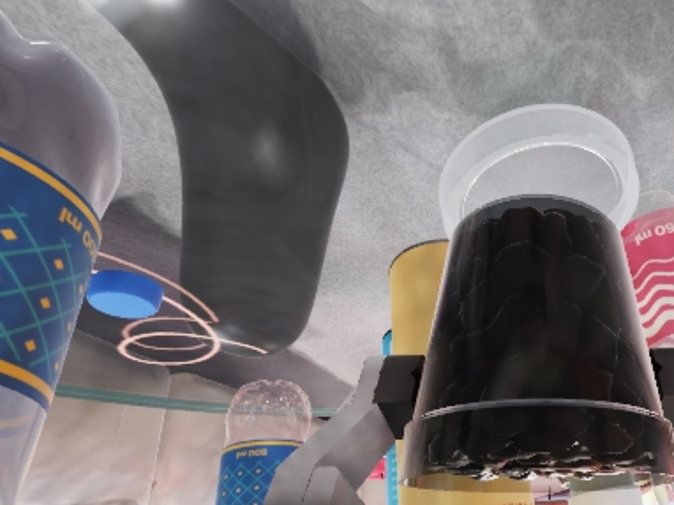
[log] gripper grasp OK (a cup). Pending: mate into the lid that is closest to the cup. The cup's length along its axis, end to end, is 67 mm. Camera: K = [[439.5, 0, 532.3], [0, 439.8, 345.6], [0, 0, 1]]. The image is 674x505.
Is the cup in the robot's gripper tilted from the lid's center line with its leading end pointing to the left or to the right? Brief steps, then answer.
Leading end at (535, 250)
50 mm back along its center line: (537, 415)
If it were straight, that would be at (570, 409)
The difference has a component of 33.3 px to the left
At about 3.94 px/mm, that's 33.3 / 3.94 = 8.5 mm
Its tail end leans asin(8.5 / 50) = 10° that way, so its leading end points to the right
Answer: right

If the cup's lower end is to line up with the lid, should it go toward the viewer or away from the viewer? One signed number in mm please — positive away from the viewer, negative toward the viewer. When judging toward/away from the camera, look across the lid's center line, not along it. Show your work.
Leading end at (535, 250), lid at (542, 217)
Gap along the axis ≈ 24.1 mm
Pushed straight in, it lands at (522, 190)
Its miss has a component of 31.0 px toward the viewer
Scale that way ≈ 2.1 px/mm
Offset = 31.0 / 2.1 = 14.8 mm
Answer: +14.8
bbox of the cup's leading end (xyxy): [449, 191, 621, 291]
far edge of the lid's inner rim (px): (552, 265)
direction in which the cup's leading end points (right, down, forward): [-0.01, -0.93, 0.37]
